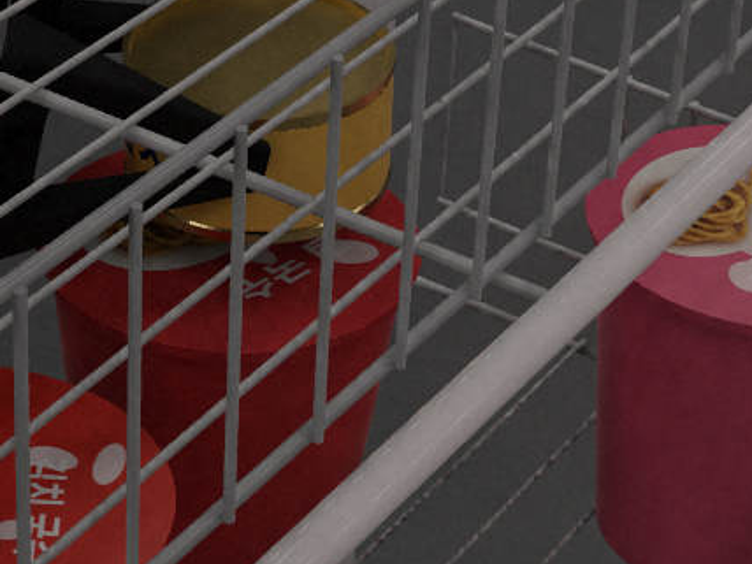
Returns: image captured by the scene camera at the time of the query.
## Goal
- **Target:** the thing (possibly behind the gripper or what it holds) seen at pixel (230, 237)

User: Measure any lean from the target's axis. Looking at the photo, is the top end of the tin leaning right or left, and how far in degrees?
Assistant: Left, 1.6°

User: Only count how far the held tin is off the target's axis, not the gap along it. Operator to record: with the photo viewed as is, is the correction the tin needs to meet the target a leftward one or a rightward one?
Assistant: Leftward

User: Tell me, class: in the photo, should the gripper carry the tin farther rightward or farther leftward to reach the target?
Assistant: It should carry it farther leftward.

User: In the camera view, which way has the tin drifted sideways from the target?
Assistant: To the right
